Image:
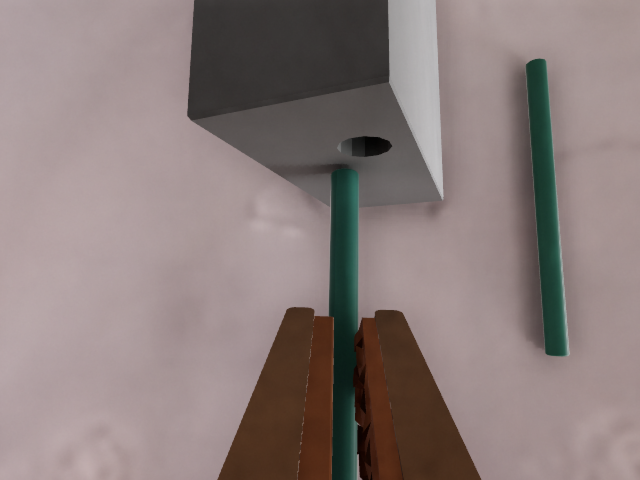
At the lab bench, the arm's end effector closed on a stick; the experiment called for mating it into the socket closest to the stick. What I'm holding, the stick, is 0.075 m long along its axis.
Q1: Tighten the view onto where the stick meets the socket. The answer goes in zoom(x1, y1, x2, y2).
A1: zoom(270, 80, 500, 310)
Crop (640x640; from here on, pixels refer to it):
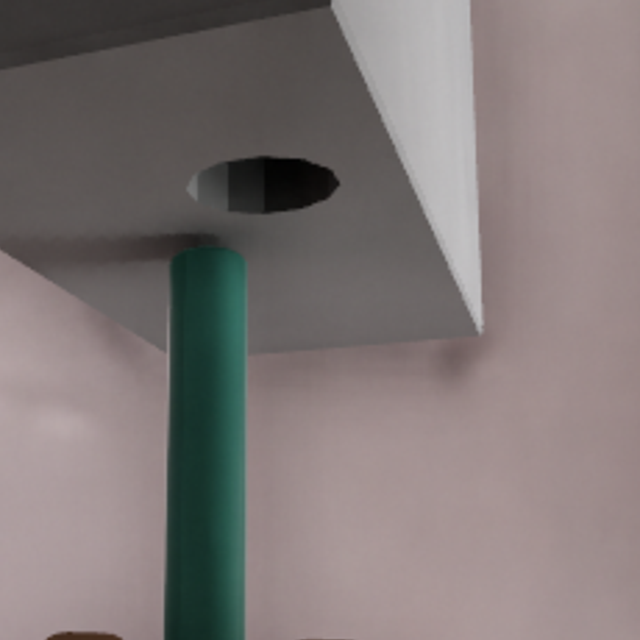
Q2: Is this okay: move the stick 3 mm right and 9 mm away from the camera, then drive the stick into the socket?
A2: No. That move goes the wrong way. Swing the stick's back end 3.7° away from the camera, pivoting on its leading end. Shift the stick 3 mm right and 9 mm towards the camera. Then guide it straight in.
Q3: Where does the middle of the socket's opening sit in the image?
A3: (262, 187)
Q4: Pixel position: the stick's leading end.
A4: (208, 258)
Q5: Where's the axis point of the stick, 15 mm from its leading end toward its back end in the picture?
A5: (205, 486)
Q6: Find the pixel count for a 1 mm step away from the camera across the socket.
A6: 6.6
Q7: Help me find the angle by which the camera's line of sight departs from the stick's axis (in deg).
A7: 68.1
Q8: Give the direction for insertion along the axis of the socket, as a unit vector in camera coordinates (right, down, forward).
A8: [0.01, -0.99, 0.16]
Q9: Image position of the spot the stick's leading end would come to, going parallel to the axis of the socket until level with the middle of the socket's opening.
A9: (208, 242)
